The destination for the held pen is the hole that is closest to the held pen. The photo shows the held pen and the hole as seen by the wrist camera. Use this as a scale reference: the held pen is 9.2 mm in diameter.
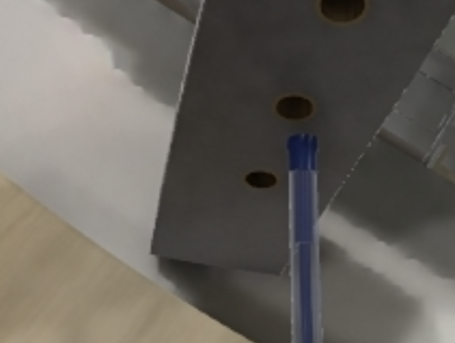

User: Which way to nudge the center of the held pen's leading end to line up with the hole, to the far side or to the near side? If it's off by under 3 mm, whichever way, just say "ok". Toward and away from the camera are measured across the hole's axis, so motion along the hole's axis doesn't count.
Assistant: Near side

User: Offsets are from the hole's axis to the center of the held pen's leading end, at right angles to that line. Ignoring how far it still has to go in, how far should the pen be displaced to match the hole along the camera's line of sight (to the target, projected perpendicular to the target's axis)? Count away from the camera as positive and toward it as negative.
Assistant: -7.1 mm

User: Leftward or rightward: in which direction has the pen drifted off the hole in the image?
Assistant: Rightward

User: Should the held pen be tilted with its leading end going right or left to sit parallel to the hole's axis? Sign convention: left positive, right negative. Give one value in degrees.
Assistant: -2

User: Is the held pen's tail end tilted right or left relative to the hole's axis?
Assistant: Right

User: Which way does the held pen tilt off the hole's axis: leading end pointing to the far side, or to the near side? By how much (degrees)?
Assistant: 16° to the near side

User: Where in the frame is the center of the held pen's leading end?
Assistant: (302, 139)

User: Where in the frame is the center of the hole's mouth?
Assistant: (294, 108)

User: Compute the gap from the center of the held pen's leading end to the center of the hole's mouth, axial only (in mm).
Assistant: 5.7

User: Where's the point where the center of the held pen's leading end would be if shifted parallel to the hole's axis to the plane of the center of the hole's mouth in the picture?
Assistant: (302, 123)

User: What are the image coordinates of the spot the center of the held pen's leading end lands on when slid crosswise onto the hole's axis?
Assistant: (293, 124)
